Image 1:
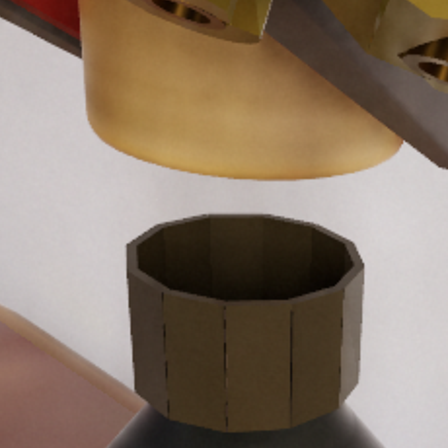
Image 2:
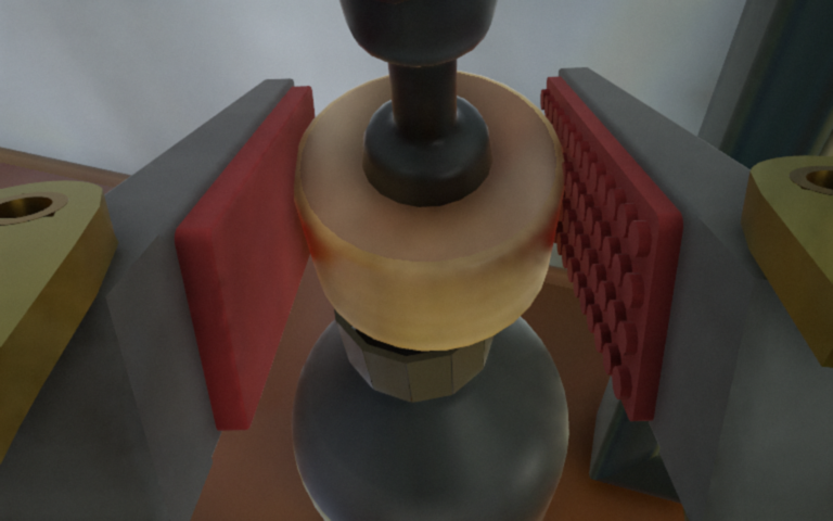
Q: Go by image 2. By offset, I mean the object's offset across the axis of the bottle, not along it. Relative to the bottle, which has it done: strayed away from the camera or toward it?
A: toward
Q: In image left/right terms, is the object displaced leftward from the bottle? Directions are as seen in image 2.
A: No
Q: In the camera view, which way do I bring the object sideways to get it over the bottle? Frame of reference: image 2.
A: To the left
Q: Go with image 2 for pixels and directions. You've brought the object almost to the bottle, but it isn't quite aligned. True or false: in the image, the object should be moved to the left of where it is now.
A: True
